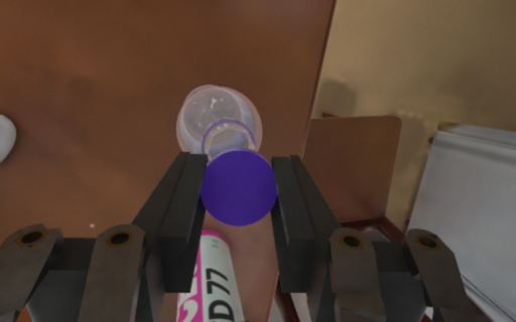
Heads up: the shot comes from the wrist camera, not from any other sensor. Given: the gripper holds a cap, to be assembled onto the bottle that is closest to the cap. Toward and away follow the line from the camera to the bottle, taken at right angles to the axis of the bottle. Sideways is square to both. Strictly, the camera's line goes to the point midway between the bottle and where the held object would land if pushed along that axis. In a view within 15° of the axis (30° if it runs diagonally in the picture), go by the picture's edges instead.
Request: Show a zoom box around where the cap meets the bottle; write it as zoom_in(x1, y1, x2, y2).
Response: zoom_in(150, 80, 320, 250)
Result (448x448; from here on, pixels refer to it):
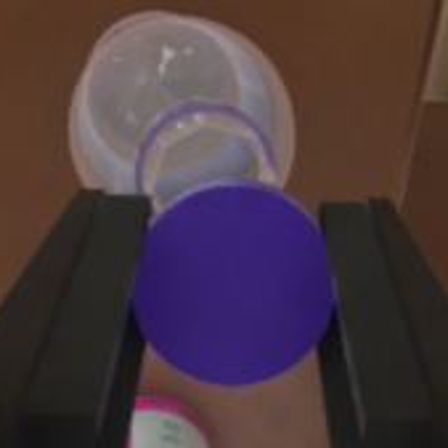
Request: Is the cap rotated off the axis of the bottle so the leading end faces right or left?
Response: Right
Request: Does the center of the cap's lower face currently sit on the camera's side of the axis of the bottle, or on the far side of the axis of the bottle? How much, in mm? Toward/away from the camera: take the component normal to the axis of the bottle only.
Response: Far side, 6.9 mm
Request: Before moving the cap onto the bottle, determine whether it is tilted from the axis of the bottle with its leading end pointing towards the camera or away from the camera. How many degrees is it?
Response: Away, 11°
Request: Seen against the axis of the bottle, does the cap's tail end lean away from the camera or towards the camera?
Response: Towards
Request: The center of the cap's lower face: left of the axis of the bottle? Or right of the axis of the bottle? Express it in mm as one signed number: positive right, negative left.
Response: -3.6
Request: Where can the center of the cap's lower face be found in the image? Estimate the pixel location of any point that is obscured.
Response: (234, 274)
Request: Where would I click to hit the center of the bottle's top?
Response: (212, 184)
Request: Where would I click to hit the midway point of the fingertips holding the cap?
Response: (234, 258)
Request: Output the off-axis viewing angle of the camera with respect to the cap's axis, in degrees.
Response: 11°
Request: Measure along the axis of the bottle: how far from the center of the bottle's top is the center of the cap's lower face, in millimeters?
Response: Hard to tell when looking along the axis: about 31 to 48 mm. A look from the side would settle it.
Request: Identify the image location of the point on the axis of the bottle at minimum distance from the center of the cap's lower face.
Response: (236, 230)
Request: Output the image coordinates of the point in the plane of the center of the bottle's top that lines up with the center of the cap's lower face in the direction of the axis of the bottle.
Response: (210, 221)
